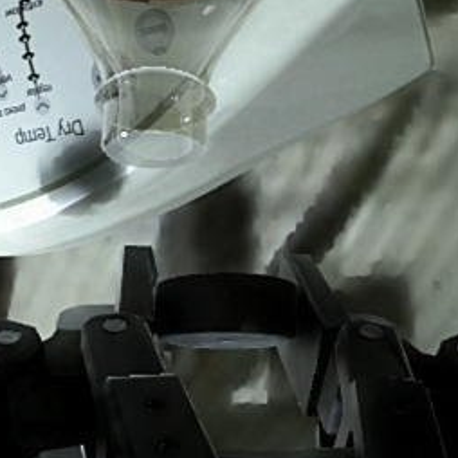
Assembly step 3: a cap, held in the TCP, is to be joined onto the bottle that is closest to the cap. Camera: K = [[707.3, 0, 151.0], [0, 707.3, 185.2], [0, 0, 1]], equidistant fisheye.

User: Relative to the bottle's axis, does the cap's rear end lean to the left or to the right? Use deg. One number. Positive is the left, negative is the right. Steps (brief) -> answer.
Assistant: Leading end at [226, 287]
10 mm back along its center line: [225, 333]
If it were straight, that would be at [226, 333]
The difference has a component of 1.1 px to the left
At about 4.72 px/mm, that's 1.1 / 4.72 = 0.2 mm
Its rear end leans asin(0.2 / 10) = 1° that way, so its leading end points to the right
=> 1

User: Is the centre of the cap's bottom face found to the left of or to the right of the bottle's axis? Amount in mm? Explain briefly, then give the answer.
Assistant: Leading end at [226, 287], bottle at [154, 151]
Gap along the axis ≈ 32.7 mm
Pushed straight on, it lands at [223, 146]
Its miss has a component of 69.7 px to the right
Scale that way ≈ 4.34 px/mm
Offset = 69.7 / 4.34 = 16.1 mm
=> Right, 16.1 mm

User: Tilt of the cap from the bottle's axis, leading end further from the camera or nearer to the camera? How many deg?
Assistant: 0 degrees
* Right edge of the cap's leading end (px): [296, 288]
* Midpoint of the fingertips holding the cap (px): [214, 284]
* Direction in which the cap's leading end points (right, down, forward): [0.04, -0.94, 0.34]
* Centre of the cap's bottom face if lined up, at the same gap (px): [152, 289]
